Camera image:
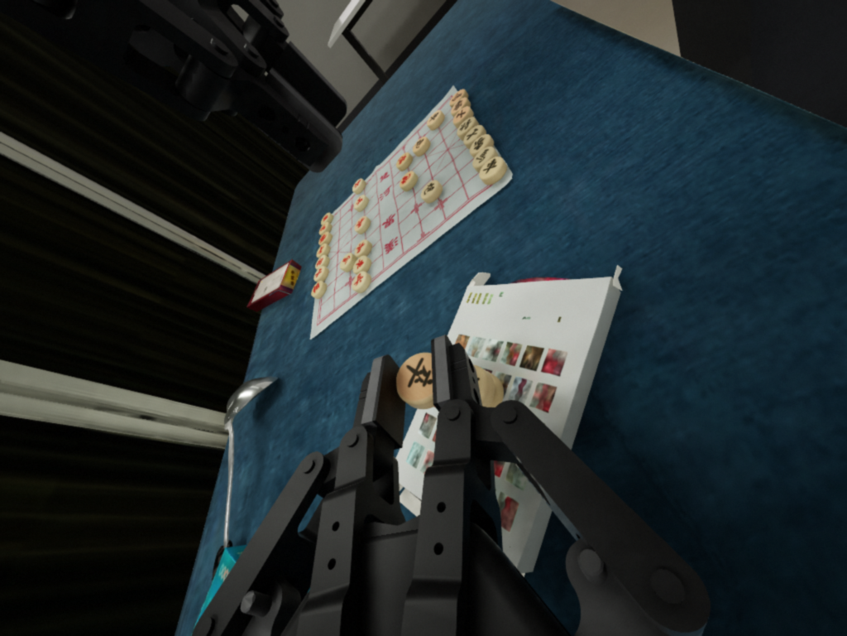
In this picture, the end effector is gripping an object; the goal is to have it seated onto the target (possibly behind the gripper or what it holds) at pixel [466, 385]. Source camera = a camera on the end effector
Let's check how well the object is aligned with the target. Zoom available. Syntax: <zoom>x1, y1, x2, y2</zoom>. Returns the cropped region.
<zoom>390, 330, 510, 450</zoom>
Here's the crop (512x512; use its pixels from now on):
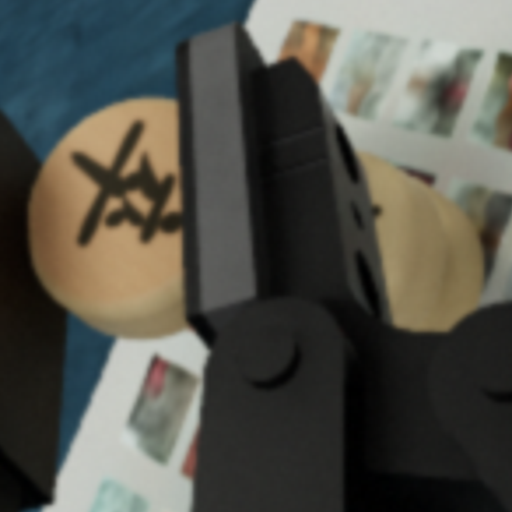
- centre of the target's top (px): (324, 240)
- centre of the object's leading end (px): (160, 232)
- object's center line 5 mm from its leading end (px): (142, 215)
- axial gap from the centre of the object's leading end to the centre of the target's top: 29 mm
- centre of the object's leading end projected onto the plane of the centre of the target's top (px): (310, 302)
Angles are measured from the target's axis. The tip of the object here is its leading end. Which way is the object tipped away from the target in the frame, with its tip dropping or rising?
dropping
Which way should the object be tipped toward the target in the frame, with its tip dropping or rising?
rising
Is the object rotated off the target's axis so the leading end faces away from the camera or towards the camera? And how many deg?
away, 12°
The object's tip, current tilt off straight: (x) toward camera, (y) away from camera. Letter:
y
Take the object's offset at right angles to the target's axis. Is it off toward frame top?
No
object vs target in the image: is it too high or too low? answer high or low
low
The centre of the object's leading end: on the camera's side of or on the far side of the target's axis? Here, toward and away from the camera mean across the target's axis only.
camera's side
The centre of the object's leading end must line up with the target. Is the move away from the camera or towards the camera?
away
